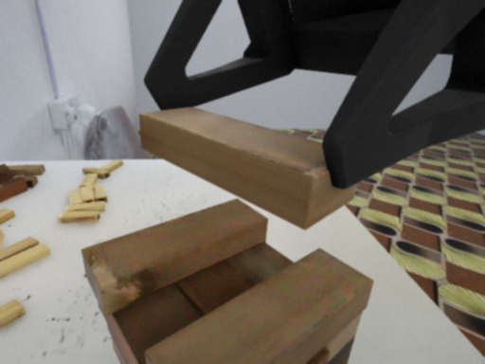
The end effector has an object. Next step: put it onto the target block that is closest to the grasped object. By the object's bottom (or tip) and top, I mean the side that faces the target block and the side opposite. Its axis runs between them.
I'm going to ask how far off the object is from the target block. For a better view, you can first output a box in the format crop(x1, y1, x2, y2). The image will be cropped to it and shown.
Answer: crop(70, 50, 370, 350)
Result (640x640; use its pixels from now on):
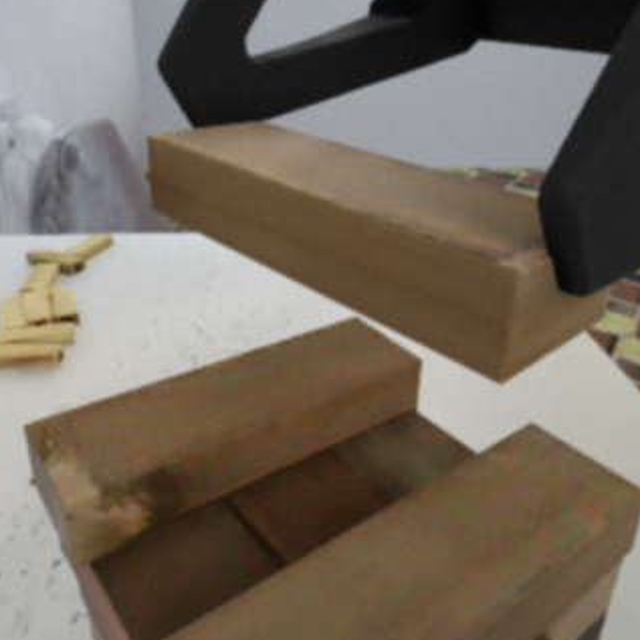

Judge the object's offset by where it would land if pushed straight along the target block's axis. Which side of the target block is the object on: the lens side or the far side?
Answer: the far side

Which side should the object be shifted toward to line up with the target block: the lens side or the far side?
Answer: the lens side

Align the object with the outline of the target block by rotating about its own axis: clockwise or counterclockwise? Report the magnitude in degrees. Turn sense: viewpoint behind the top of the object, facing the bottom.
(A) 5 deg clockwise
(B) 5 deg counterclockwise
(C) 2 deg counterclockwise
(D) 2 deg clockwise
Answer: A

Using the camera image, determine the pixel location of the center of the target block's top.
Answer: (329, 516)

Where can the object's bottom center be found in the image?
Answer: (343, 256)

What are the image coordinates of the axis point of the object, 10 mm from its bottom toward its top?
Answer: (346, 189)

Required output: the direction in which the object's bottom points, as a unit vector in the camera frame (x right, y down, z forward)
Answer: [-0.05, 0.91, 0.41]

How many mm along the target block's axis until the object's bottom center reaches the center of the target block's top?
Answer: 46.2 mm

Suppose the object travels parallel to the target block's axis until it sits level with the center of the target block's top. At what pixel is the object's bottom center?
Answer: (335, 505)
